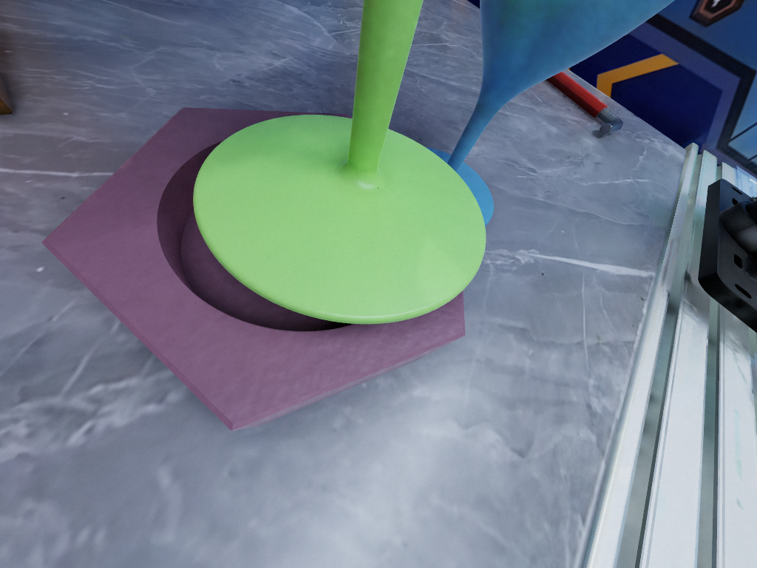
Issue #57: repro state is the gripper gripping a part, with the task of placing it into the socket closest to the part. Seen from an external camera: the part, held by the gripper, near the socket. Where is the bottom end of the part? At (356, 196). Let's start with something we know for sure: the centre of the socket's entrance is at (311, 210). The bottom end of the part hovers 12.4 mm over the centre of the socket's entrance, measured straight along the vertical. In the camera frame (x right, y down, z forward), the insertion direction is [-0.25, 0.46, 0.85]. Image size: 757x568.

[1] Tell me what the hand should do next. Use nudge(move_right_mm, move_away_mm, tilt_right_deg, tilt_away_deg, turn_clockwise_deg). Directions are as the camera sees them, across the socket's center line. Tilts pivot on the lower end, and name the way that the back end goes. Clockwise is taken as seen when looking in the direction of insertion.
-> nudge(-12.3, 3.9, 2, -3, 0)
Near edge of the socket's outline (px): (289, 330)
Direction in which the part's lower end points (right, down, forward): [-0.22, 0.51, 0.83]
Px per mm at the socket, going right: 3.3
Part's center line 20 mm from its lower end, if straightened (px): (374, 122)
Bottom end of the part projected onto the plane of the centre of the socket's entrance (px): (349, 226)
